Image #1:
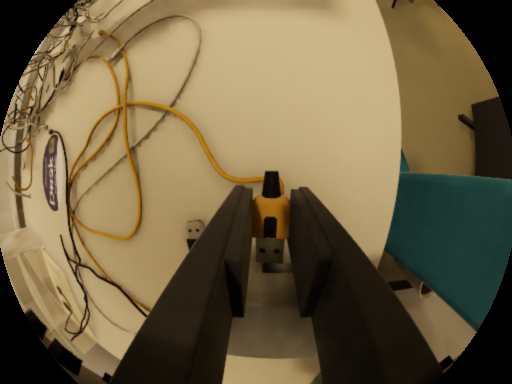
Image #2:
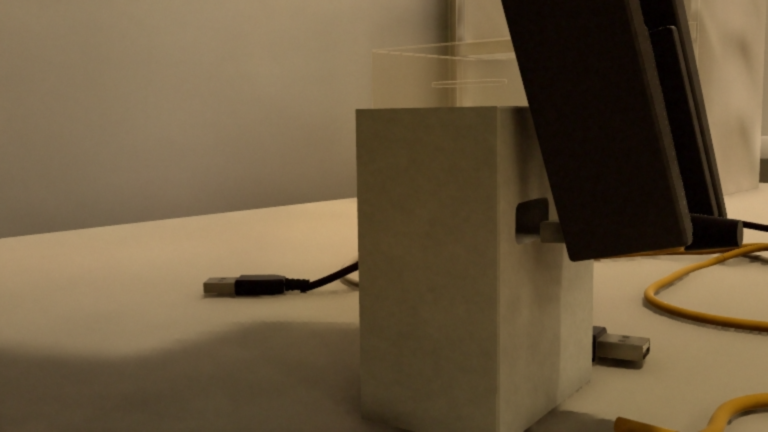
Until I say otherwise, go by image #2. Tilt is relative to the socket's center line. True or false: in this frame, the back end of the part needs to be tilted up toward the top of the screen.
False
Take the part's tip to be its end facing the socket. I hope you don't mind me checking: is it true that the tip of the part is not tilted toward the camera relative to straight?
Yes
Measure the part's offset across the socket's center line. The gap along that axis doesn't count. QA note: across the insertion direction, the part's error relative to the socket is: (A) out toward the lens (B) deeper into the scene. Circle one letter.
B
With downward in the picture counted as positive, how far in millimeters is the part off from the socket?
+1.9 mm
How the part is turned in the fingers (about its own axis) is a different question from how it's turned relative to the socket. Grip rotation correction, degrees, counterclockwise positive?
+6°
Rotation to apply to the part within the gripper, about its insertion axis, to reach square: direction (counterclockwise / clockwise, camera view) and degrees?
counterclockwise, 6°
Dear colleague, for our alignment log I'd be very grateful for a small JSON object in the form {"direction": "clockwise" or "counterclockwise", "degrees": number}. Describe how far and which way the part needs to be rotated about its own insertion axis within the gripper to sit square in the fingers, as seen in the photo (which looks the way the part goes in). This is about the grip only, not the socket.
{"direction": "counterclockwise", "degrees": 6}
